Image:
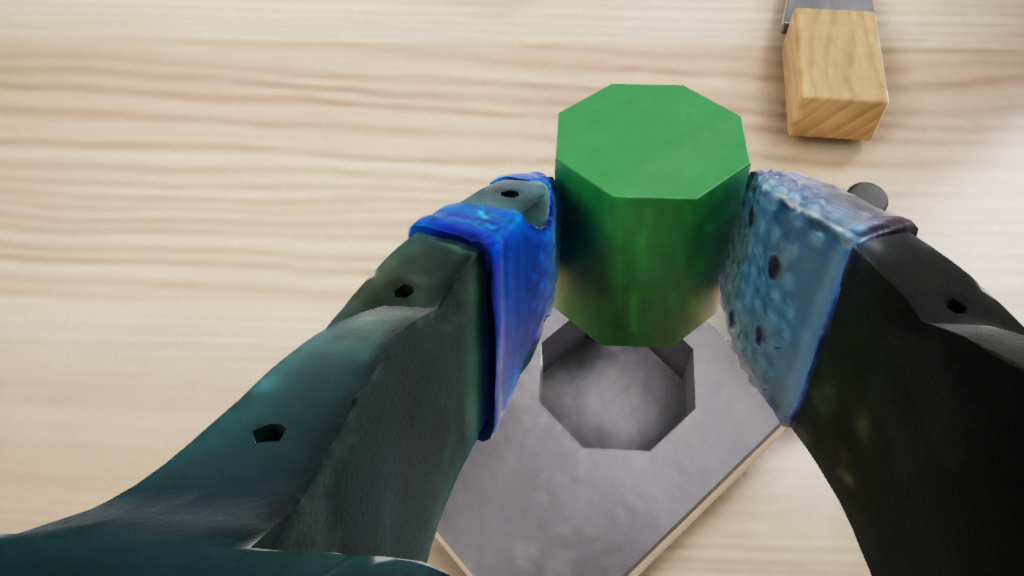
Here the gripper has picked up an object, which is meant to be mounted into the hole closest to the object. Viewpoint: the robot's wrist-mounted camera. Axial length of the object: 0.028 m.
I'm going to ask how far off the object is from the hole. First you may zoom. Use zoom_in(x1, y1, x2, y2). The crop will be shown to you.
zoom_in(360, 46, 890, 576)
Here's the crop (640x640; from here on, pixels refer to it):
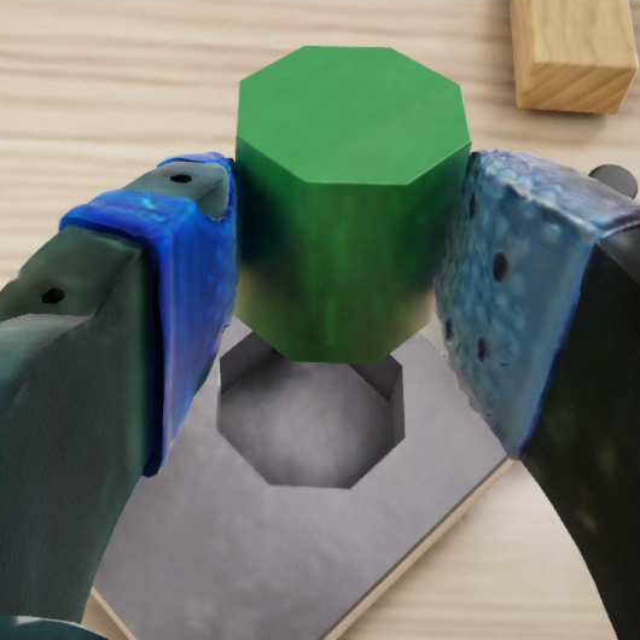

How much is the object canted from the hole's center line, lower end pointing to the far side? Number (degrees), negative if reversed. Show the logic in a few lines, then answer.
If it were straight, the object would be seen about 29° from end-on
It's seen about 44° from end-on
Its top leans 44 - 29 = 15° to the far side, so its lower end points to the near side
=> -15

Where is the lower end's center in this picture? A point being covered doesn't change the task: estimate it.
[329, 290]

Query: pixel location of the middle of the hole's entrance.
[310, 397]

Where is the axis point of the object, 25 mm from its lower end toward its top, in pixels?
[348, 131]

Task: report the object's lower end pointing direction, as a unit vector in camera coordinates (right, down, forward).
[0.03, 0.68, 0.73]

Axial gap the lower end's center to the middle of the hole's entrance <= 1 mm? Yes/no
no

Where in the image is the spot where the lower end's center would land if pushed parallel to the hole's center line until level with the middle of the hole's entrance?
[311, 396]
